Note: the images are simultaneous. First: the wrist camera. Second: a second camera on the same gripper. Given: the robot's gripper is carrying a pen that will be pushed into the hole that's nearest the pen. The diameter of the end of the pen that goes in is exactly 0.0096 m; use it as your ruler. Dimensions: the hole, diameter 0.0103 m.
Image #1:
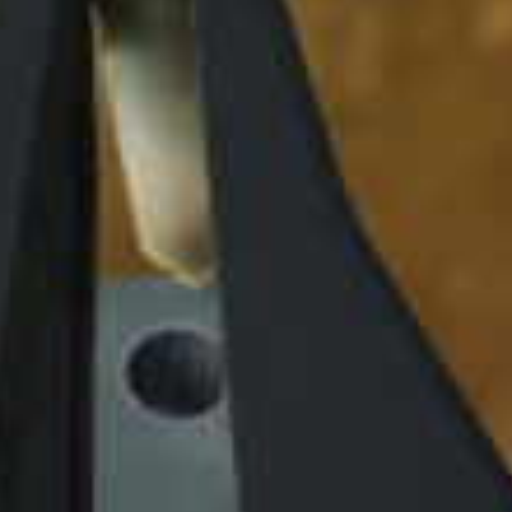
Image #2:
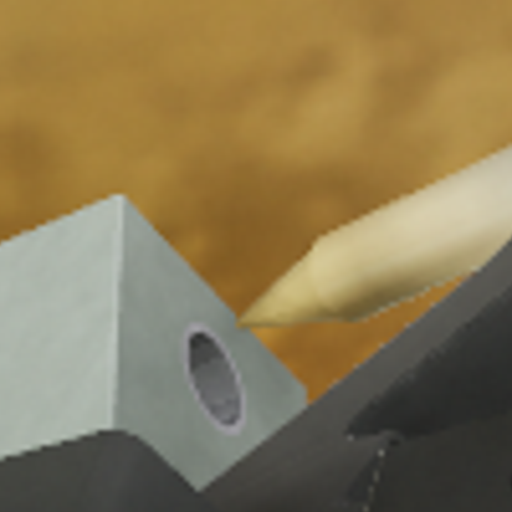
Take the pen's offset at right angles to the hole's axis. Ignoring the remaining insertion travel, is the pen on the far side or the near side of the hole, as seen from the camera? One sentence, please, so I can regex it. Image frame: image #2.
It is on the far side.

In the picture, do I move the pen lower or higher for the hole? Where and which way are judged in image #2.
Move it lower in the picture.

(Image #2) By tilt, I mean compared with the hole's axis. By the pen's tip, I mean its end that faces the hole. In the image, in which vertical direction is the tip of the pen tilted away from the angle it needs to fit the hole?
Down

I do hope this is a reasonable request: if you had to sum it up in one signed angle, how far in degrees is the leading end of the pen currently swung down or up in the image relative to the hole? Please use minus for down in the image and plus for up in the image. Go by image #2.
-2°

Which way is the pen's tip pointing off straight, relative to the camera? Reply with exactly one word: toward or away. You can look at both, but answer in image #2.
away

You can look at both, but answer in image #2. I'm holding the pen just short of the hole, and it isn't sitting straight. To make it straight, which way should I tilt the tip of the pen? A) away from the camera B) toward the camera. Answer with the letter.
B
